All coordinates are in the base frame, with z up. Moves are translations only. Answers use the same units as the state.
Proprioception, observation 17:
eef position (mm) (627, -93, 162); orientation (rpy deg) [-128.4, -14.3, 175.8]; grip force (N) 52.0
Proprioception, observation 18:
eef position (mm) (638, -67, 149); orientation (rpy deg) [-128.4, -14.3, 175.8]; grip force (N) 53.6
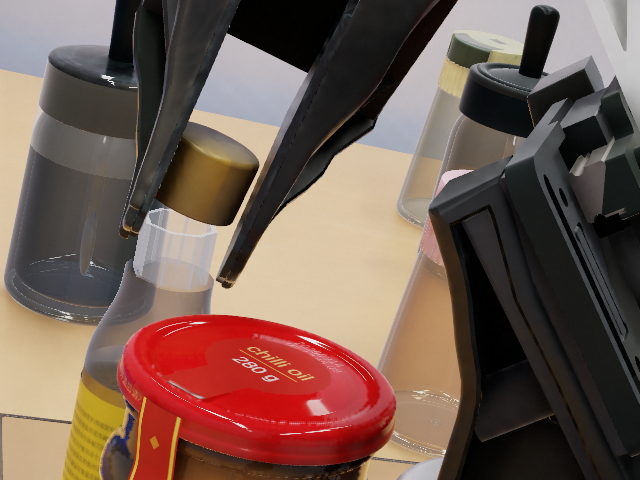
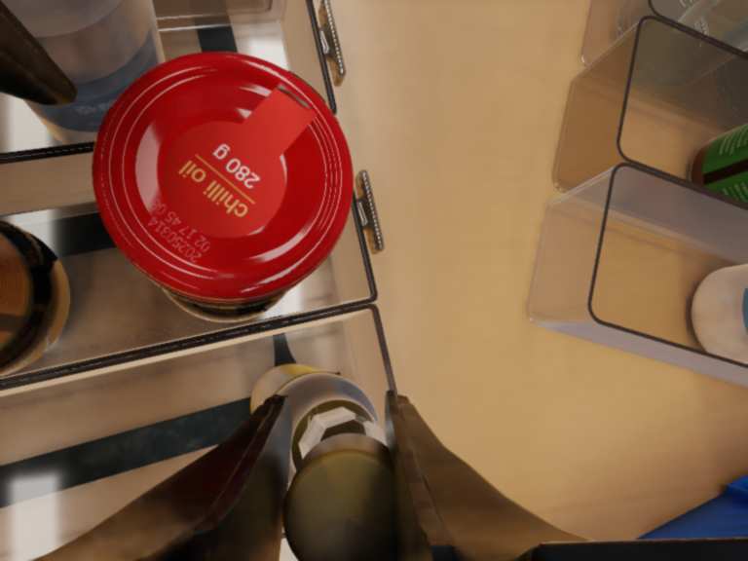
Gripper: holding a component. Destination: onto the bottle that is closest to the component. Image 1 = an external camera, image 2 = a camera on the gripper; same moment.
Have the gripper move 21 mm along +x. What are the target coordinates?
(659, -67, 149)
